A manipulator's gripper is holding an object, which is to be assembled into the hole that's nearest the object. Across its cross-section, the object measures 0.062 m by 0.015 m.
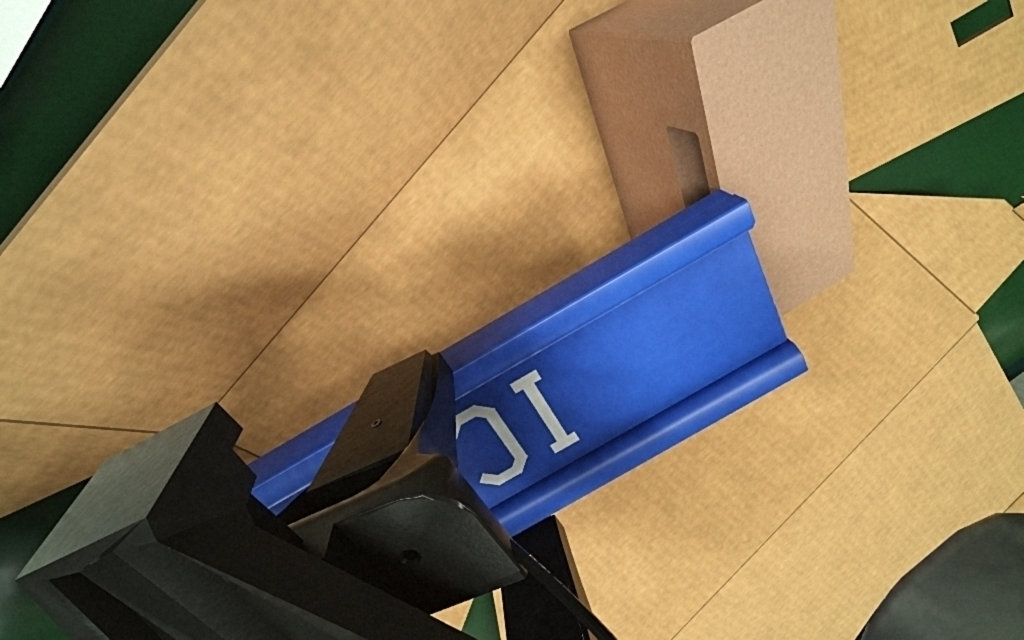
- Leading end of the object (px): (766, 282)
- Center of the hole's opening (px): (701, 218)
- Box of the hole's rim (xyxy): [665, 124, 733, 302]
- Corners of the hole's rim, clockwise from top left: (665, 124), (697, 133), (733, 302), (703, 285)
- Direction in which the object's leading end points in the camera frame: [0.86, -0.50, -0.05]
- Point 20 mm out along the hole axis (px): (650, 247)
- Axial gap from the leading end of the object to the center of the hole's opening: 4.1 mm
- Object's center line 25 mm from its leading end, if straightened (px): (696, 325)
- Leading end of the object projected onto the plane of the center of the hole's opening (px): (778, 276)
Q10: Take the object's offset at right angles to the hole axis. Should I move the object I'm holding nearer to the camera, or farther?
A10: I should move it farther.
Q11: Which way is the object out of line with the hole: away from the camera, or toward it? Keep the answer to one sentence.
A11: It is out of line toward the camera.
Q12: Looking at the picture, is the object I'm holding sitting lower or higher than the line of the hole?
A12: lower
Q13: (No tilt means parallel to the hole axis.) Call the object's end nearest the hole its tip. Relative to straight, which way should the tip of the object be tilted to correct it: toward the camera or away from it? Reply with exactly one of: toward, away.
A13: away
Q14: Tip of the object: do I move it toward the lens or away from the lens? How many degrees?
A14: Away from the lens, 11°
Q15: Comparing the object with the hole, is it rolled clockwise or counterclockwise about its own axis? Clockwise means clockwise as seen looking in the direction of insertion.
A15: Counterclockwise
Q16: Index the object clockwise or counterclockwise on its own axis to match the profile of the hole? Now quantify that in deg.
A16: 6 deg clockwise
